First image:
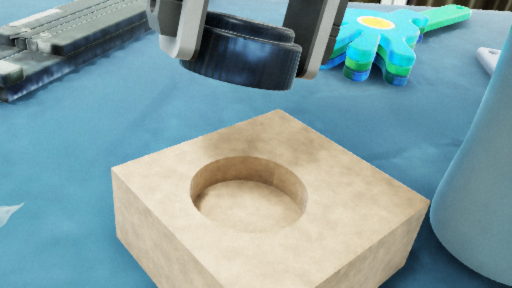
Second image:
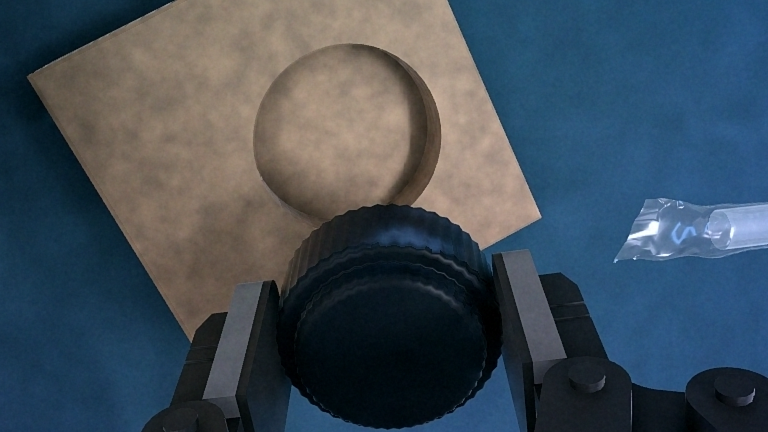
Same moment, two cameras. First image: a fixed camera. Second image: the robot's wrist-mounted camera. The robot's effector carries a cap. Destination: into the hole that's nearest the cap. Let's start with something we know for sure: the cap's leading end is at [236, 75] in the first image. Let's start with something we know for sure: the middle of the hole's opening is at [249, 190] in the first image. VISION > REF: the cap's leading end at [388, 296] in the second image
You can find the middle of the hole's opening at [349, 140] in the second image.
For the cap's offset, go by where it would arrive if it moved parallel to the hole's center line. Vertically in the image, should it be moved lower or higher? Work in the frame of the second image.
Higher
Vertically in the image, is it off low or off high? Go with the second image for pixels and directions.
Low
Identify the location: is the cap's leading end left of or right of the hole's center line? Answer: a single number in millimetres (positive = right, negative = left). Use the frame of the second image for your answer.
1.6
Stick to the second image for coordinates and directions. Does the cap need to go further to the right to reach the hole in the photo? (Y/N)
N
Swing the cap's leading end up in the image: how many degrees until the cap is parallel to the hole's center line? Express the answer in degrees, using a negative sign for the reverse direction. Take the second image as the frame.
-13.7
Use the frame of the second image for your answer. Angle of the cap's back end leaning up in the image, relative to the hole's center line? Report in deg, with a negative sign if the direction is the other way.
-13.7
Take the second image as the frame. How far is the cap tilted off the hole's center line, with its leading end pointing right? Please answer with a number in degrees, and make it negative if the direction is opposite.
11.5
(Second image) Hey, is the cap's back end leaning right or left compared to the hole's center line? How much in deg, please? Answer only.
left, 11.5°
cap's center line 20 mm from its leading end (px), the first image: [248, 20]
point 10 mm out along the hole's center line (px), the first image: [252, 167]
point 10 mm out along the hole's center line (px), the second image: [357, 148]
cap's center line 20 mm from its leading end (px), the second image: [389, 359]
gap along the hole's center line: 32.9 mm
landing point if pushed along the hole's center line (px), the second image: [357, 248]
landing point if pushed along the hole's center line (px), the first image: [229, 150]
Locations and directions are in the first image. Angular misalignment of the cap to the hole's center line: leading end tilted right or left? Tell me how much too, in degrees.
left, 6.7°
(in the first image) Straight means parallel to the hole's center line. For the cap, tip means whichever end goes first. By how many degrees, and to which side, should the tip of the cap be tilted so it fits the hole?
6.7° to the right
